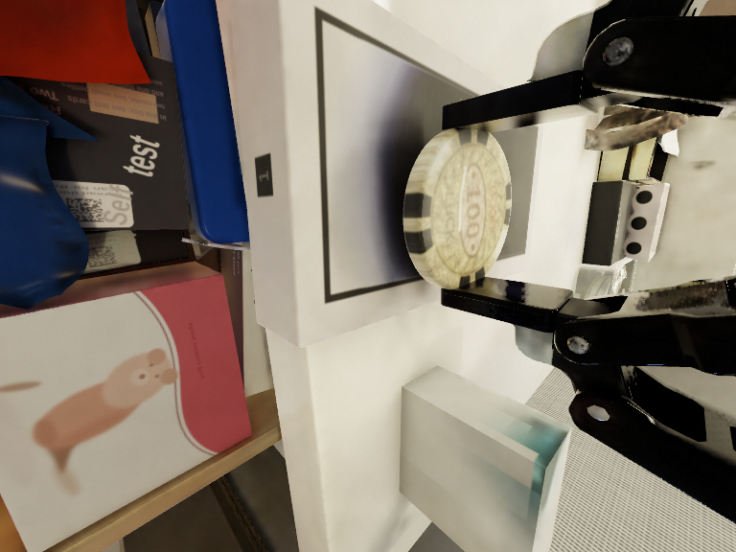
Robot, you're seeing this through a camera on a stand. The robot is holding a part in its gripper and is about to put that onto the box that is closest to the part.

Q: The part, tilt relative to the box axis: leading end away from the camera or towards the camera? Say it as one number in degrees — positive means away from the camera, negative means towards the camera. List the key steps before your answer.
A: If it were straight, the part would be seen about 59° from end-on
It's seen about 57° from end-on
Its rear end leans 59 - 57 = 2° towards the camera, so its leading end points away from the camera
Answer: 2
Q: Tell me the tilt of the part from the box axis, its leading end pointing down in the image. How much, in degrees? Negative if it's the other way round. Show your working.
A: Leading end at [456, 212]
10 mm back along its center line: [482, 212]
If it were straight, that would be at [482, 212]
The difference has a component of 0.5 px down in the image
At about 2.98 px/mm, that's 0.5 / 2.98 = 0.2 mm
Its rear end leans asin(0.2 / 10) = 1° that way, so its leading end points up in the image
Answer: -1
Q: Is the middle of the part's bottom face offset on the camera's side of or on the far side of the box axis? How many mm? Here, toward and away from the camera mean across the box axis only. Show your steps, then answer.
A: Leading end at [456, 212], box at [467, 188]
Gap along the axis ≈ 11.4 mm
Pushed straight on, it lands at [430, 212]
Its miss has a component of 35.4 px towards the camera
Scale that way ≈ 1.3 px/mm
Offset = 35.4 / 1.3 = 27.2 mm
Answer: camera's side, 27.2 mm
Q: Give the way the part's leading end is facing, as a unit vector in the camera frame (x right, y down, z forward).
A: [-0.65, -0.17, 0.74]
